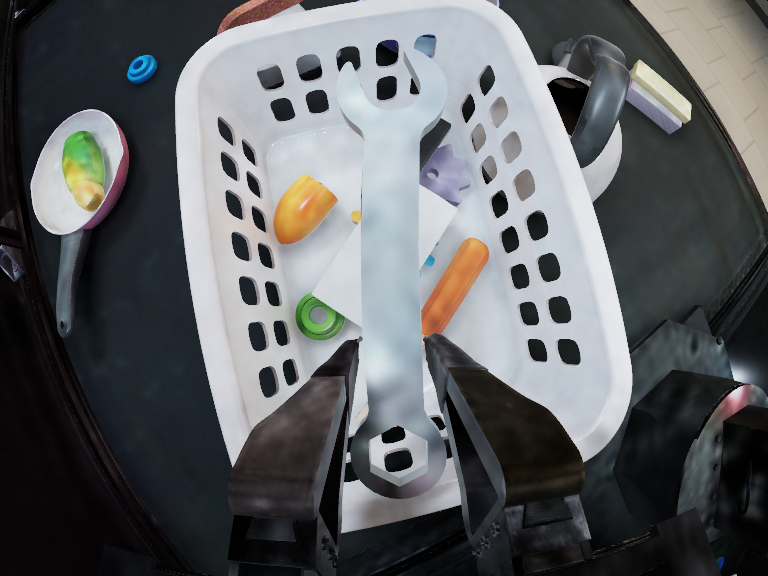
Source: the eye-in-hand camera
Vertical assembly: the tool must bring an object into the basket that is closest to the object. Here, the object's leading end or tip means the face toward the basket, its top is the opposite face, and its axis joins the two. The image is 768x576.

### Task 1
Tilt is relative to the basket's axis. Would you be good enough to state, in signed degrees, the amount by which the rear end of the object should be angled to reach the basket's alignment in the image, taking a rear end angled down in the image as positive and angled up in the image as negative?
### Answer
-4°
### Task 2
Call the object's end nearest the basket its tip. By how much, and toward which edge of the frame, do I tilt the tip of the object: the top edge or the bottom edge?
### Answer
4° toward the bottom edge
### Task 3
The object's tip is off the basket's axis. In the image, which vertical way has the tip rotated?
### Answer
Up
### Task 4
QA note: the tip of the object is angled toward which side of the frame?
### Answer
Right
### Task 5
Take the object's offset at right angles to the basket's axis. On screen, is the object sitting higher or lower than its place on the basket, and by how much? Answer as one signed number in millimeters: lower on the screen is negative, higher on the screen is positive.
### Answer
-24.7 mm
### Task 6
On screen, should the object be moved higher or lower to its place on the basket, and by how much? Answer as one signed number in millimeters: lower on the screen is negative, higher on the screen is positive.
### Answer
+24.7 mm
